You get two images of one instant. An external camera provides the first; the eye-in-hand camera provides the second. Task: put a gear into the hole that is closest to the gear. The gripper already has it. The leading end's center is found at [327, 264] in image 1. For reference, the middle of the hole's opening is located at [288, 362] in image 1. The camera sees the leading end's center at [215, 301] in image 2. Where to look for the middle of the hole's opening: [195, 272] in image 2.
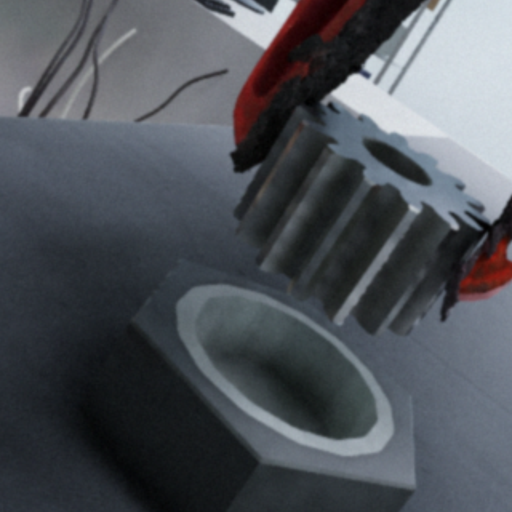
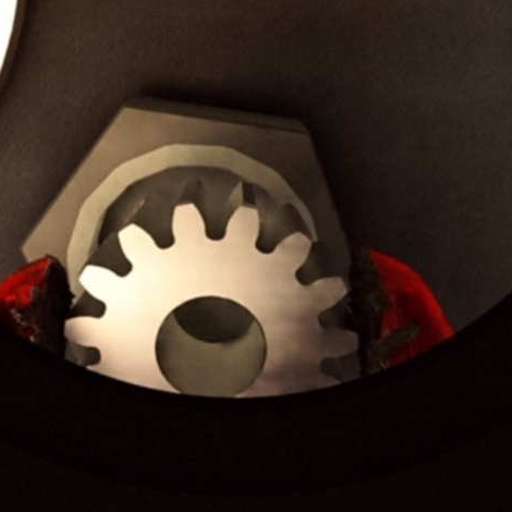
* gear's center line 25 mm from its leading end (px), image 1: [396, 161]
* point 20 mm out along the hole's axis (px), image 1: [339, 286]
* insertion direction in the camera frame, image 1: [-0.52, 0.81, 0.28]
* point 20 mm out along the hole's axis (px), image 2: [192, 305]
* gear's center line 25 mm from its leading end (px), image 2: [210, 349]
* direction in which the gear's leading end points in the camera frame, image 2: [0.01, -0.27, 0.96]
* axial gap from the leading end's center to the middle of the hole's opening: 23 mm
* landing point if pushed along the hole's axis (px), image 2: [215, 263]
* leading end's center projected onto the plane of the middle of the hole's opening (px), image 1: [269, 351]
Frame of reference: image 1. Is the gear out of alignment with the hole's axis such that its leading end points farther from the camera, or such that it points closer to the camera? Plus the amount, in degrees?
farther, 4.1 deg
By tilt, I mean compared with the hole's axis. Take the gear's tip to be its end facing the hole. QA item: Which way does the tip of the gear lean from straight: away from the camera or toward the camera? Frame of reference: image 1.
The tip leans 4.1° away from the camera.
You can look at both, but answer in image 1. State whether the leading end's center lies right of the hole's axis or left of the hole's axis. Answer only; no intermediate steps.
left
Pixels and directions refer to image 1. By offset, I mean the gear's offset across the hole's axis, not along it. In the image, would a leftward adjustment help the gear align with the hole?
No
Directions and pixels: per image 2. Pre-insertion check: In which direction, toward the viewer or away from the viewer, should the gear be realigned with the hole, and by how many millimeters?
Away from the viewer, 2 mm
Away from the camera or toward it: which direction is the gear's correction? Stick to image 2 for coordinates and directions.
Away from the camera.
